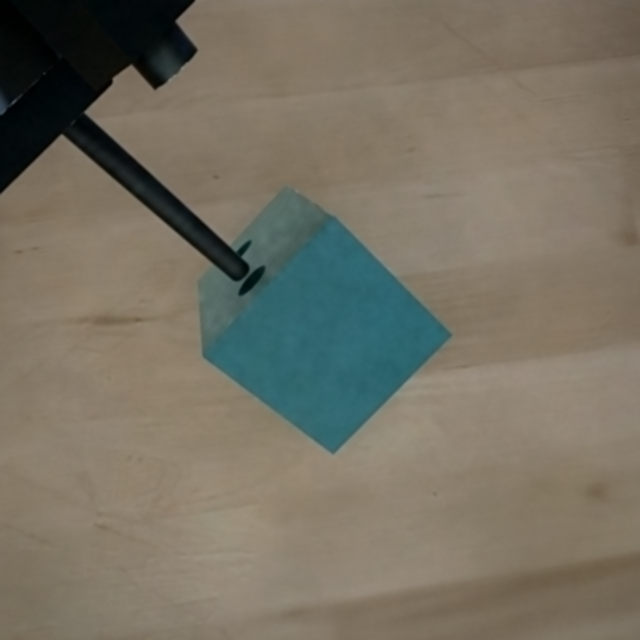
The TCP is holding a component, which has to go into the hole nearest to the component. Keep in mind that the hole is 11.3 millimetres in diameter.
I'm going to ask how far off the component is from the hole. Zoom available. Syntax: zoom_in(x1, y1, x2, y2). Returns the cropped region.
zoom_in(160, 170, 300, 310)
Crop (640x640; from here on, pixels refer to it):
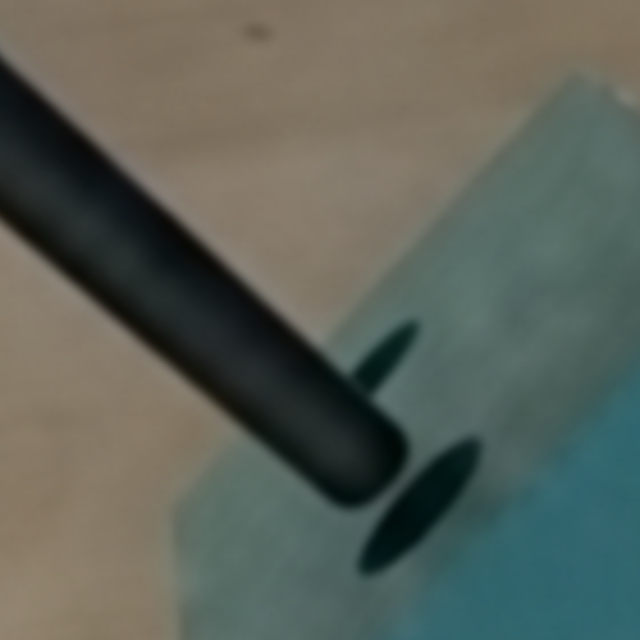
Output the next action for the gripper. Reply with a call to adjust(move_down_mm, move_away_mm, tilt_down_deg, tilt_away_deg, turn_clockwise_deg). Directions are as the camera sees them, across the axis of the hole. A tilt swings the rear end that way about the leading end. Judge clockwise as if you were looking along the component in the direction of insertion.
adjust(-0.3, 0.4, 1, 0, 0)
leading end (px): (386, 483)
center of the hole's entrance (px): (419, 506)
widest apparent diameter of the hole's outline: 184 px
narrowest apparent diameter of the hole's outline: 49 px
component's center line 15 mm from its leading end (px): (198, 316)
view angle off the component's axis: 75 degrees
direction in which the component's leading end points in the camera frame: [0.68, 0.62, 0.40]
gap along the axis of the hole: 2.6 mm
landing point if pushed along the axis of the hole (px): (417, 510)
